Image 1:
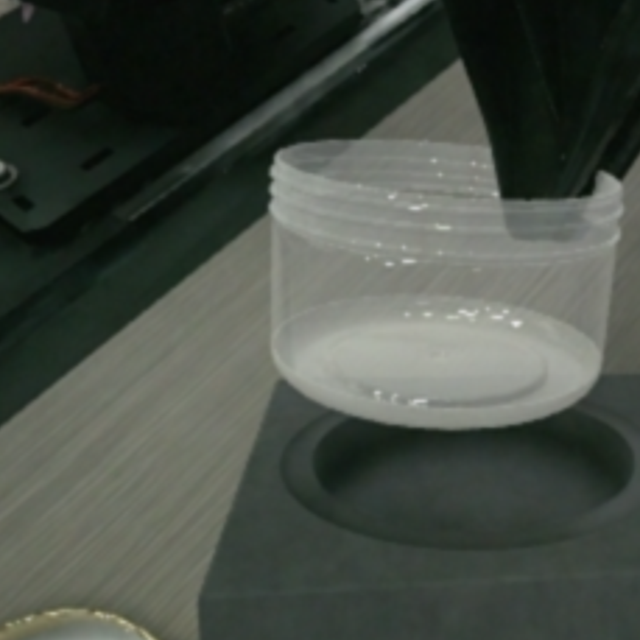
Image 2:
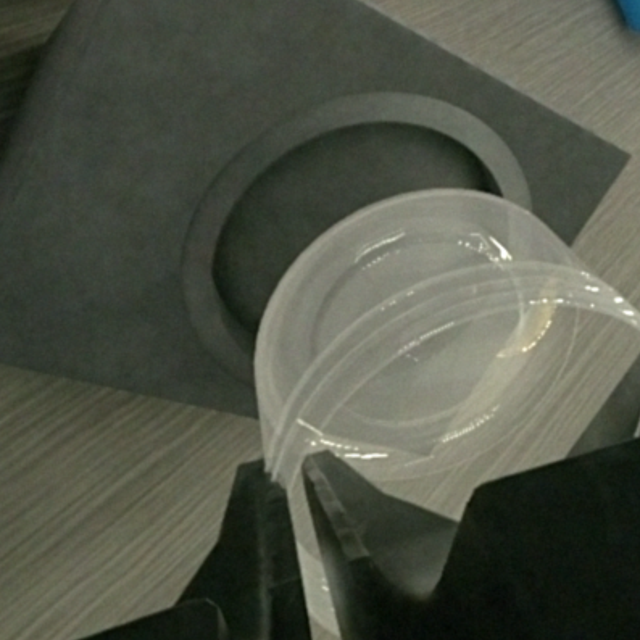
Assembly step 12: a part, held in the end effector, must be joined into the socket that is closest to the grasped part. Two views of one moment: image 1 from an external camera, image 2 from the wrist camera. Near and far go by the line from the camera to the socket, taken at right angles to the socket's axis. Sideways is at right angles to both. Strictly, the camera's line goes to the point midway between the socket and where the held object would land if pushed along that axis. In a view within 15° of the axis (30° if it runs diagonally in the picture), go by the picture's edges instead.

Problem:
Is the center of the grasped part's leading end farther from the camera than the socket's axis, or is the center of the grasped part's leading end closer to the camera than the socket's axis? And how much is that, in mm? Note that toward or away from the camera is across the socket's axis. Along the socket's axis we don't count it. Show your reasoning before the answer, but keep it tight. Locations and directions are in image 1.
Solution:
Image 1: leading end at (439, 369), socket at (476, 450)
Image 2: leading end at (419, 328), socket at (370, 263)
Let g be the gap along the axis, d the offset away from image 1's camera, and s the offset to the right in image 1
s ≈ -9.9 mm
In image 1 it looks 20.4 mm out along the axis: 0.91 g + 0.42 d + 0.01 s = 20.4
In image 2 it looks 4.2 mm across the axis (right is positive): -0.82 d - 0.57 s = 4.2
Solving: g = 21.7 mm, d = 1.8 mm
=> 1.8 mm farther

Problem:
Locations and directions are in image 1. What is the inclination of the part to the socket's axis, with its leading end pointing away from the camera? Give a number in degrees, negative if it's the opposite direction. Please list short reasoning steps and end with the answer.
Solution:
If it were straight, the part would be seen about 70° from end-on
It's seen about 69° from end-on
Its rear end leans 70 - 69 = 1° closer to the camera, so its leading end points farther from the camera
=> 1
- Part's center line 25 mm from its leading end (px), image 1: (445, 275)
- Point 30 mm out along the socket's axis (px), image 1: (479, 341)
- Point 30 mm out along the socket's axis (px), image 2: (402, 331)
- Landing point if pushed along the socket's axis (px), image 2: (395, 280)
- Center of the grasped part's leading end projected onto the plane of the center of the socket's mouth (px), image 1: (438, 448)
